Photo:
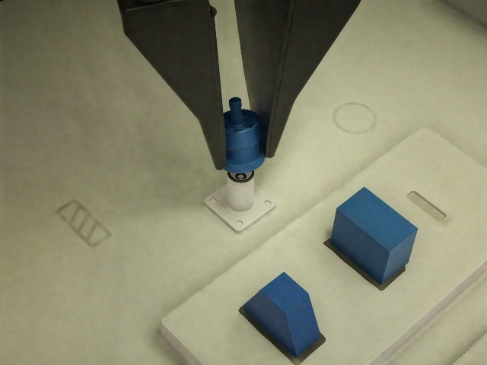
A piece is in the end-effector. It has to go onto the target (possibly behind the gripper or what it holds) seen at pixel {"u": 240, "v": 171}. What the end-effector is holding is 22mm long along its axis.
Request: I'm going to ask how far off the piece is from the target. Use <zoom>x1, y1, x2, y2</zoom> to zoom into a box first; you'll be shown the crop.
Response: <zoom>170, 70, 290, 190</zoom>
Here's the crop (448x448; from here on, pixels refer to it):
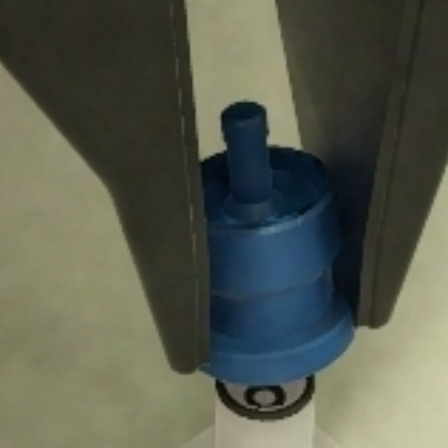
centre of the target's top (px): (265, 378)
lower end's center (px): (269, 338)
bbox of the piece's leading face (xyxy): [182, 288, 357, 390]
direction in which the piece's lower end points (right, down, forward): [0.10, 0.80, 0.59]
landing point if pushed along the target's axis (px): (269, 362)
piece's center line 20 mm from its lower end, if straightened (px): (273, 169)
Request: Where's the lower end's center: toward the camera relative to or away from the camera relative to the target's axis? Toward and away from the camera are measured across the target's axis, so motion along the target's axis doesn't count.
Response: away
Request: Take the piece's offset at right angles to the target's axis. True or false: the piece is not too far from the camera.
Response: False
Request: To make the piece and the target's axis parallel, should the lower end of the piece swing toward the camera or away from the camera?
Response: away
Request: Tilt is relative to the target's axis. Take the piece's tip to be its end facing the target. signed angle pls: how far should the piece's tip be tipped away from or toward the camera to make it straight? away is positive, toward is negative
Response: +12.8°
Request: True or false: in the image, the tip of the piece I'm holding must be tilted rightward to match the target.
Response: False
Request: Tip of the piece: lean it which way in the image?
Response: Left
